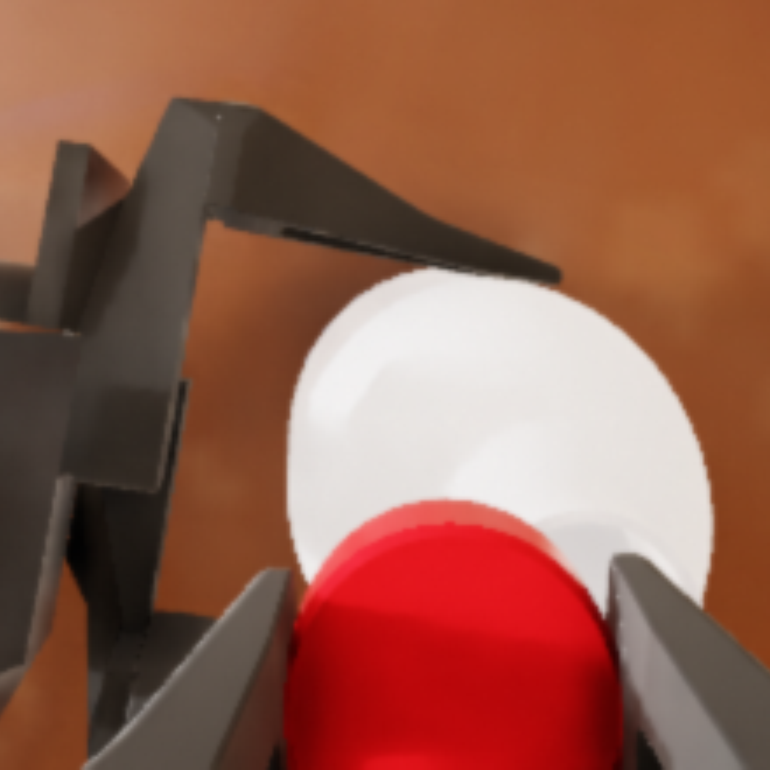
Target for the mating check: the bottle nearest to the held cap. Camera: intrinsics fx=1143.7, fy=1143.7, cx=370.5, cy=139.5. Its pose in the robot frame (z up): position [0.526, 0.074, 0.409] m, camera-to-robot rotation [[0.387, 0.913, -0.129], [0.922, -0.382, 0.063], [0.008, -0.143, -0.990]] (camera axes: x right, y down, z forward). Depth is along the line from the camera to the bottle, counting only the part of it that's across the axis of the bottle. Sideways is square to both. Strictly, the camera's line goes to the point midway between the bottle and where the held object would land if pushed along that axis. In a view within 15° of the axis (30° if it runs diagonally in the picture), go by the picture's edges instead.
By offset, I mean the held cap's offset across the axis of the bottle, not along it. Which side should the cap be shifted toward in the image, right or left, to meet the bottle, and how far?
Right, 14.3 mm
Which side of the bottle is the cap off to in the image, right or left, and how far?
Left, 14.3 mm
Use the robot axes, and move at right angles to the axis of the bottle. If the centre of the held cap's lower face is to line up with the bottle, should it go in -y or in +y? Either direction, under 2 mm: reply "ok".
+y
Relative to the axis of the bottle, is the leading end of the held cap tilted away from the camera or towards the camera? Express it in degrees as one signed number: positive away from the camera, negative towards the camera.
+2
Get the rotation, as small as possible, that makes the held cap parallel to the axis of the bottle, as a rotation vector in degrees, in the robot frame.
[-2, 2, 0]
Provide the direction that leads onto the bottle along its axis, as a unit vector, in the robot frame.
[0.00, 0.00, -1.00]
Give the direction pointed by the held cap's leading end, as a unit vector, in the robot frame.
[0.04, 0.03, -1.00]
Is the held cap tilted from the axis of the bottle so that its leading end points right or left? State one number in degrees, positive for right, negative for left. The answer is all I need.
+2
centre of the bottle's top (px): [589, 631]
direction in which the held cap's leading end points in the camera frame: [0.03, 0.17, 0.98]
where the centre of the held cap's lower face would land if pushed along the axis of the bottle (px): [443, 642]
